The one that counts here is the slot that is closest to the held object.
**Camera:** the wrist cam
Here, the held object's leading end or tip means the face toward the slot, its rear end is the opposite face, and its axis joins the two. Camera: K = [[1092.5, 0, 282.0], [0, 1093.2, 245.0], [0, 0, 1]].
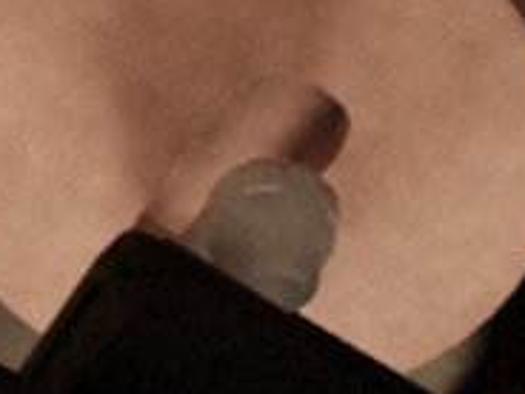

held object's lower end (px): (221, 254)
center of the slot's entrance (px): (234, 183)
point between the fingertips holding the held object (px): (195, 299)
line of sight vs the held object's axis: 47 degrees
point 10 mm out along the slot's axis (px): (228, 218)
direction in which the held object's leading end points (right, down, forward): [-0.03, -0.72, 0.69]
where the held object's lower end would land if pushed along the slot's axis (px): (233, 183)

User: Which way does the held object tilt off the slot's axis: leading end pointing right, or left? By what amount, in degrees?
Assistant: left, 7 degrees

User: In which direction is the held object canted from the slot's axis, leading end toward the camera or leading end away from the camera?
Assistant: toward

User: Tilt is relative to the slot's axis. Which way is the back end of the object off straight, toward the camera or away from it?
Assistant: Away from the camera, by 6°.

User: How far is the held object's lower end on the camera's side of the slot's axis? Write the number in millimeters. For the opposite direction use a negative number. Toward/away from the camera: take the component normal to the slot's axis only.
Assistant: -0.1
